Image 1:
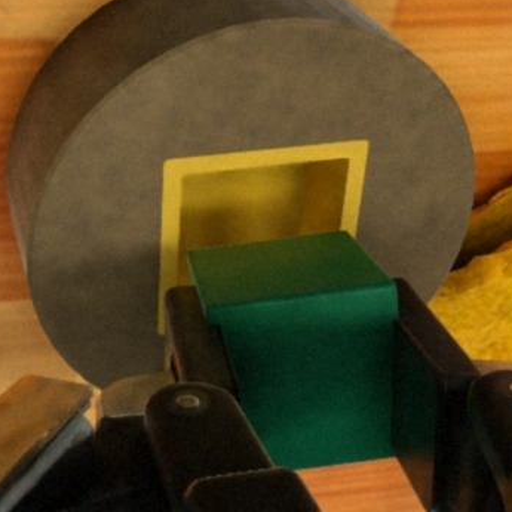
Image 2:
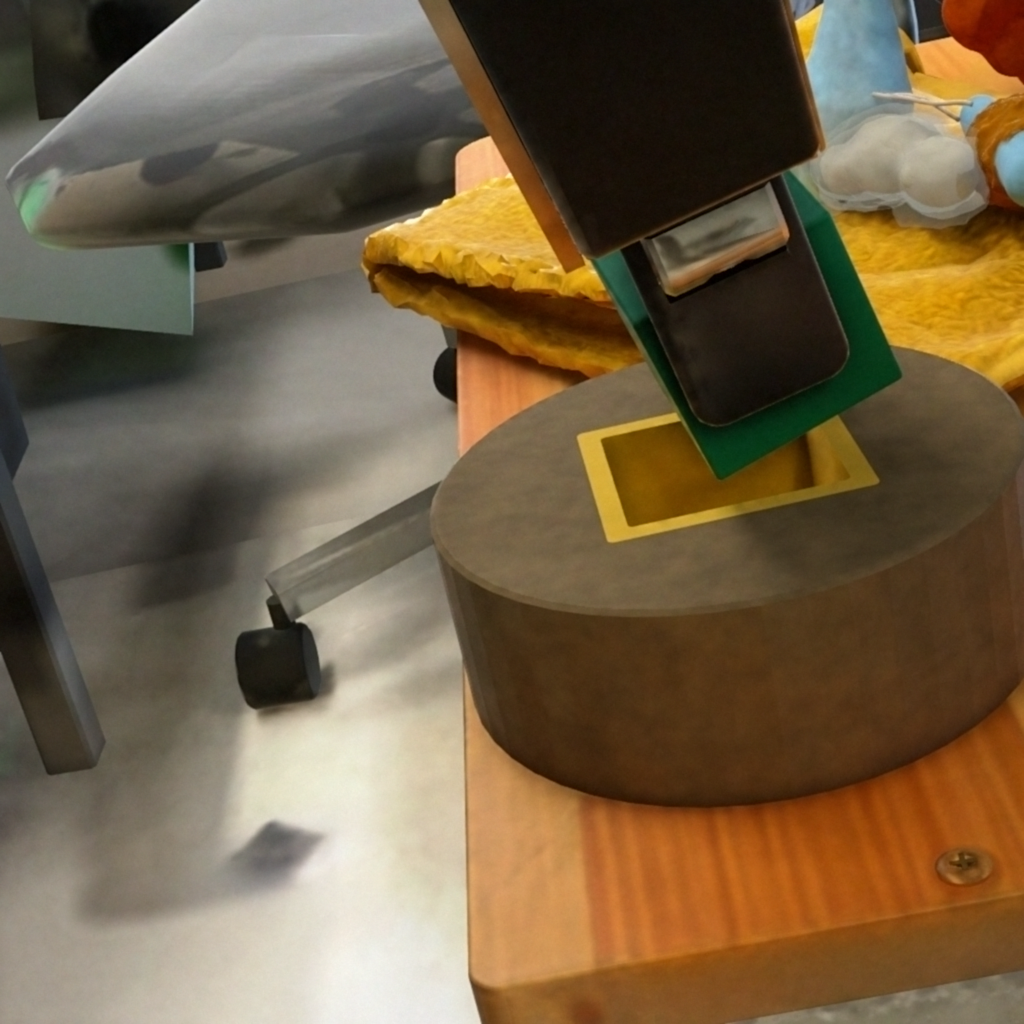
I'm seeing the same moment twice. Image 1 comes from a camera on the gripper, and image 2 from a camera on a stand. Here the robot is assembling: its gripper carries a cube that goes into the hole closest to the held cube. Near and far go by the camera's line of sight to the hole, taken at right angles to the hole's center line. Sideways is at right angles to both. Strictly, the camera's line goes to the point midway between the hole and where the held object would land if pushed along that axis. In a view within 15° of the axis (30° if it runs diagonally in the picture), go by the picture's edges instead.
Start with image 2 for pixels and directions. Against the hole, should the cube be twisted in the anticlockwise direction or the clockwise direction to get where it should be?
clockwise
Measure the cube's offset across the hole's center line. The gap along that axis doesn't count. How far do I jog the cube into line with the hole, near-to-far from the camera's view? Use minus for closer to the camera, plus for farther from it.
-1.2 mm
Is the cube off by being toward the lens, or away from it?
Away from the lens, 1.2 mm.
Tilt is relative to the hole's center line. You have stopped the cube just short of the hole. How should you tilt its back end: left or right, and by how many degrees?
Right, 14.9°
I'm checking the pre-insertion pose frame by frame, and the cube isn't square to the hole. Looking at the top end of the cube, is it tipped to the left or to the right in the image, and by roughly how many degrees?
To the left, about 14.9°
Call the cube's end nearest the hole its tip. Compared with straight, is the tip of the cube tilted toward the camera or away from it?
The tip is tilted 12.7° away from the camera.
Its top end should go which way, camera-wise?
Away from the camera.
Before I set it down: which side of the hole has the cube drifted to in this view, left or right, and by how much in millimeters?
Right, 9.9 millimeters
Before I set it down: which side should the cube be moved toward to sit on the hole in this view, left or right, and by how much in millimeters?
Left, 9.9 millimeters
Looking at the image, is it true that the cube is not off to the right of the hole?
No
